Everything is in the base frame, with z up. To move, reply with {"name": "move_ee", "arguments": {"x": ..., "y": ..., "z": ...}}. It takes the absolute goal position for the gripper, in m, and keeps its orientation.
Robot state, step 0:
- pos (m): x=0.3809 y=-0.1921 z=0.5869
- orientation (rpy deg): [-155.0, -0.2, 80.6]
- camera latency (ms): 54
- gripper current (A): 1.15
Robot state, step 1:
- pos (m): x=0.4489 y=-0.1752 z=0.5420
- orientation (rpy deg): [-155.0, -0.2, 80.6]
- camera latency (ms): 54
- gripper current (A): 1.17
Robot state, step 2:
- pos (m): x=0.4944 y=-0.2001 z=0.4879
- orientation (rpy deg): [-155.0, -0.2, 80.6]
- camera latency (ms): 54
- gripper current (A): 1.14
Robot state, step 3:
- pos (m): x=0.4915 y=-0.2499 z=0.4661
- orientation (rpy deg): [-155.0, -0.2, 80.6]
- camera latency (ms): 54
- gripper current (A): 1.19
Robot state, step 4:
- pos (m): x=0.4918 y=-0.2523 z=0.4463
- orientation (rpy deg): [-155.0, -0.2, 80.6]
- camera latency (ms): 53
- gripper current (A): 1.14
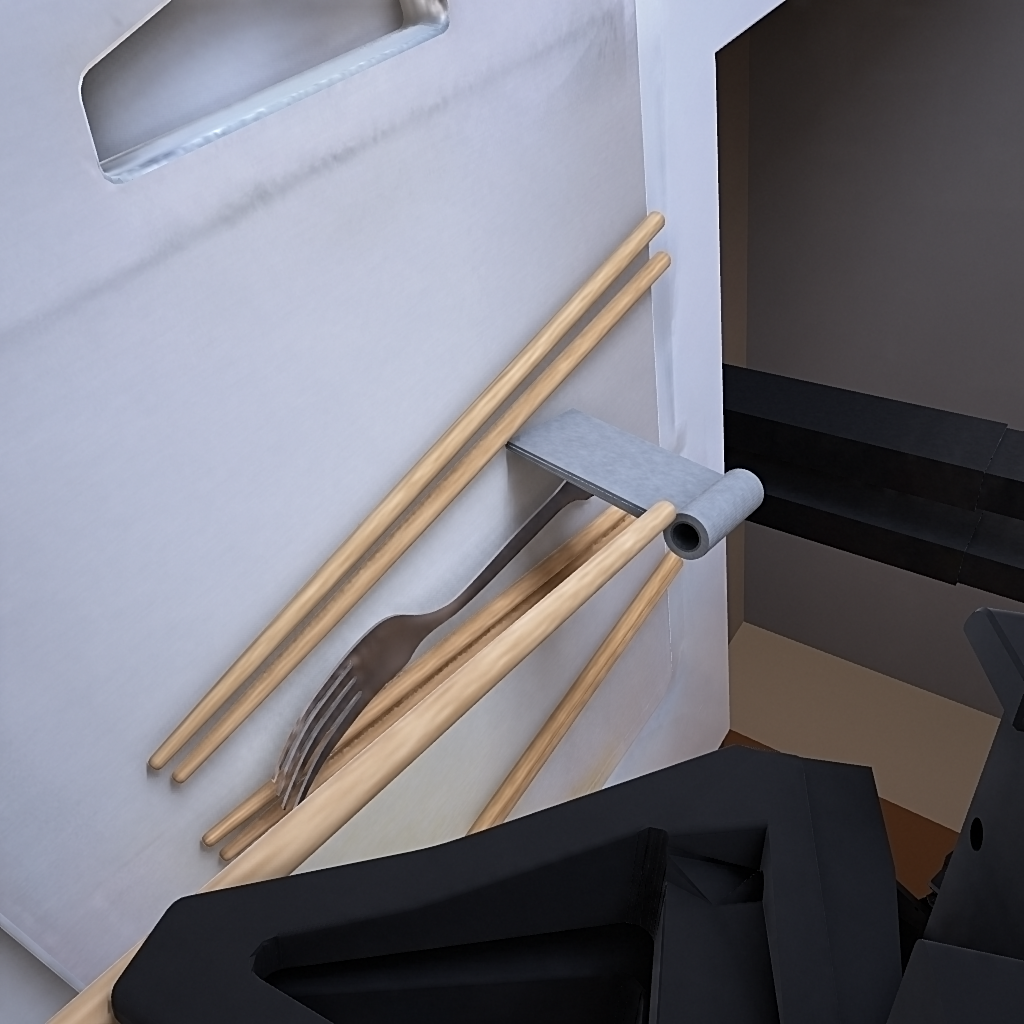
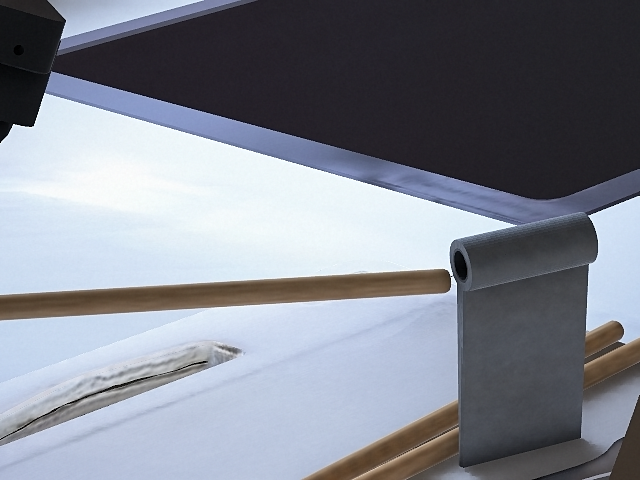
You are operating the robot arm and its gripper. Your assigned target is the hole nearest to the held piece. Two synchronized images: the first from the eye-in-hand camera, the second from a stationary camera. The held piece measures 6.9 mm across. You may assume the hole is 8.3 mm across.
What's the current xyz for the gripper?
x=0.4918 y=-0.2523 z=0.4463

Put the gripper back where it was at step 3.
{"name": "move_ee", "arguments": {"x": 0.4915, "y": -0.2499, "z": 0.4661}}
